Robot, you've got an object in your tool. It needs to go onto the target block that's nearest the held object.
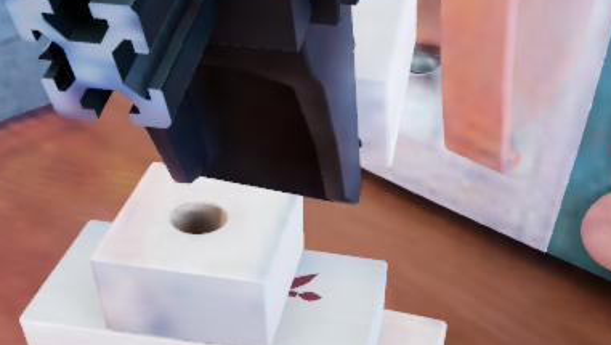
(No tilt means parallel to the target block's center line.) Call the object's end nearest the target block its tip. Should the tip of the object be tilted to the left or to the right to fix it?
The tip should be tilted to the left.
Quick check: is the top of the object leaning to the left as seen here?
Yes.
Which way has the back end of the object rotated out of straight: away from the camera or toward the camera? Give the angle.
Toward the camera, 11.4°
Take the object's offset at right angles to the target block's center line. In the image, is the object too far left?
No
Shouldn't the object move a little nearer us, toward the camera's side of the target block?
No
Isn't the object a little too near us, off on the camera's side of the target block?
Yes
